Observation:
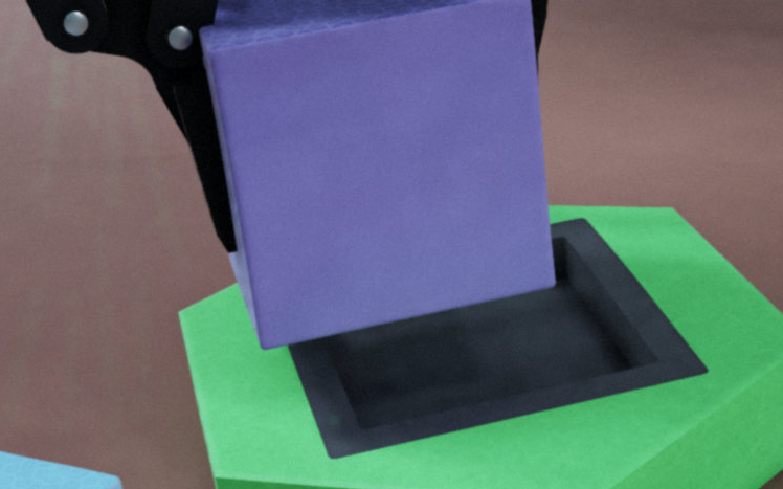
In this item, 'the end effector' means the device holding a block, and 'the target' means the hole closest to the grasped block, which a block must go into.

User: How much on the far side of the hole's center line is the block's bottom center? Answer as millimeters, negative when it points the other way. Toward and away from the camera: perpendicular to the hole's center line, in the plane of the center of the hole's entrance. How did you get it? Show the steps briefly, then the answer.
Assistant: Bottom at (381, 264), hole at (472, 323)
Gap along the axis ≈ 16.9 mm
Pushed straight in, it lands at (390, 333)
Its miss has a component of 0.7 px nearer to the camera
Scale that way ≈ 2.24 px/mm
Offset = 0.7 / 2.24 = 0.3 mm
=> -0.3

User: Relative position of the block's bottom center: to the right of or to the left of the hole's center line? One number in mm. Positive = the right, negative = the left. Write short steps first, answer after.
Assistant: Bottom at (381, 264), hole at (472, 323)
Gap along the axis ≈ 16.9 mm
Pushed straight in, it lands at (390, 333)
Its miss has a component of 82.2 px to the left
Scale that way ≈ 4.58 px/mm
Offset = 82.2 / 4.58 = 17.9 mm
=> -17.9

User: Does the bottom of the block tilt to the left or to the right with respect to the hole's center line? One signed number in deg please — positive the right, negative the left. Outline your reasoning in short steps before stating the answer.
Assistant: Bottom at (381, 264)
50 mm back along its center line: (348, 37)
If it were straight, that would be at (351, 41)
The difference has a component of 3.1 px to the left
At about 5.01 px/mm, that's 3.1 / 5.01 = 0.6 mm
Its upper end leans asin(0.6 / 50) = 1° that way, so its bottom points to the right
=> 1

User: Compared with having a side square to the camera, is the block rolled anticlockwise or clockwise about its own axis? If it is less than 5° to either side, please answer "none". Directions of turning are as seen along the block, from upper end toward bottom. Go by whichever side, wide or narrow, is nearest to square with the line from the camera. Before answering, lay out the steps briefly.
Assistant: Across its bottom, its midline runs from (240, 294) to (518, 236)
Square to the camera, that would run from (239, 285) to (523, 244)
So it's rolled about 9° anticlockwise
=> Anticlockwise

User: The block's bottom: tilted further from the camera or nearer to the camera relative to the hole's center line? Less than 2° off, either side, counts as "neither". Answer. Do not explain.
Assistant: Nearer

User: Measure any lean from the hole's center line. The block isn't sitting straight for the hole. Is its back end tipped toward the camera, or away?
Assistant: Away

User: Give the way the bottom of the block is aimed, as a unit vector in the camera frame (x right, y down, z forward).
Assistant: [0.13, 0.92, 0.38]
